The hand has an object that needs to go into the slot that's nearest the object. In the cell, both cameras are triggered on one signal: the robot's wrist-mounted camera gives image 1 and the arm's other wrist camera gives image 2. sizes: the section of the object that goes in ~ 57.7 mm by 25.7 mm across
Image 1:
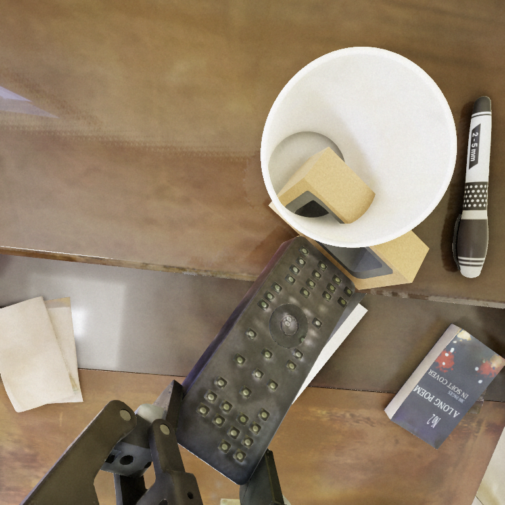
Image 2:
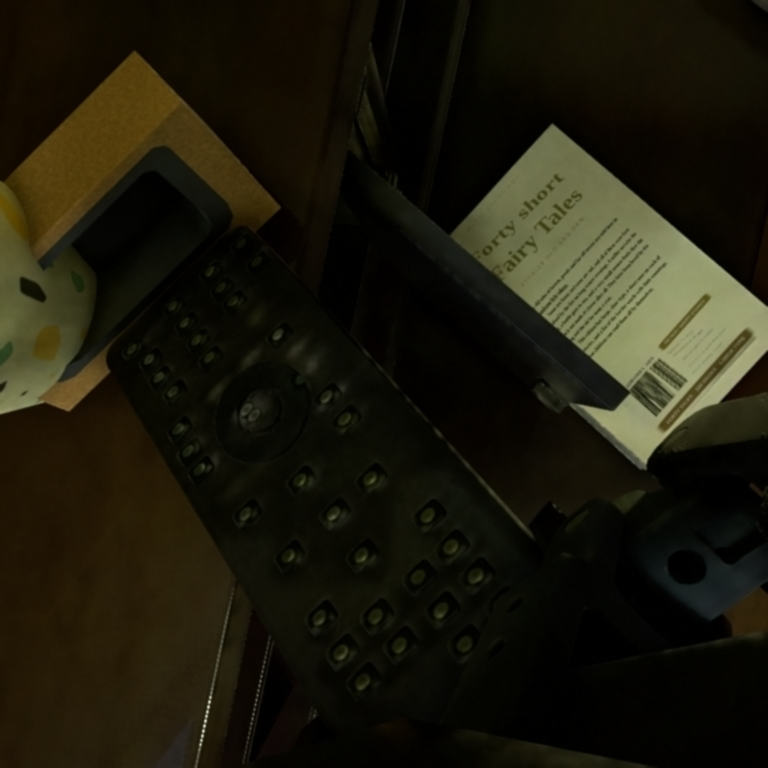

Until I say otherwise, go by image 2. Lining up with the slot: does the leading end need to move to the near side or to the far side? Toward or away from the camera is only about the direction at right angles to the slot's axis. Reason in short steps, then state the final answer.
Image 2: leading end at (193, 303), slot at (107, 275)
Image 1: leading end at (320, 262), slot at (335, 239)
Let g be the gap along the axis, d the offset away from image 2's camera, and s the offset to the right in image 2
s ≈ 15.8 mm
In image 2 it looks 18.7 mm out along the axis: 0.65 g + 0.76 d - 0.04 s = 18.7
In image 1 it looks -0.1 mm across the axis (right is positive): -0.63 d + 0.78 s = -0.1
Solving: g = 6.7 mm, d = 19.7 mm
=> Near side
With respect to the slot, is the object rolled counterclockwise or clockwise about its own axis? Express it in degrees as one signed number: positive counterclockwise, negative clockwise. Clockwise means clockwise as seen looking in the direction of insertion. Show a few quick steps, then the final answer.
Across its leading end, its midline runs from (129, 364) to (256, 242)
Matched to the slot, that would run from (131, 364) to (255, 241)
So it's rolled about 1° clockwise
=> -1
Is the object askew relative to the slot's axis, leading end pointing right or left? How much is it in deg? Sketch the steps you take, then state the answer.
Leading end at (193, 303)
50 mm back along its center line: (276, 413)
If it were straight, that would be at (272, 415)
The difference has a component of 3.9 px right
At about 3.78 px/mm, that's 3.9 / 3.78 = 1.0 mm
Its tail end leans asin(1.0 / 50) = 1° that way, so its leading end points left
=> Left, 1°
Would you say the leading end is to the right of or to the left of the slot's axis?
Right
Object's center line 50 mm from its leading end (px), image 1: (283, 319)
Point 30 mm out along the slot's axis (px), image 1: (312, 273)
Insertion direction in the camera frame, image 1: [0.57, -0.73, 0.38]
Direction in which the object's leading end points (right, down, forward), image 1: [0.56, -0.74, 0.38]
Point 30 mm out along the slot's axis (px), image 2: (150, 342)
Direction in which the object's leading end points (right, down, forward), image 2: [-0.58, -0.65, 0.50]
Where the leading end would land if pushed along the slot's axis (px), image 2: (183, 290)
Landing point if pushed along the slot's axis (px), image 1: (324, 255)
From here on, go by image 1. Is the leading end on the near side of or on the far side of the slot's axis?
Far side
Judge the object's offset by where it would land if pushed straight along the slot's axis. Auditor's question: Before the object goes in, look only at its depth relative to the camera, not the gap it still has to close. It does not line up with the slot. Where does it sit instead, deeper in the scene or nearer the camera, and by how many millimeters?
Deeper in the scene, 25.3 mm
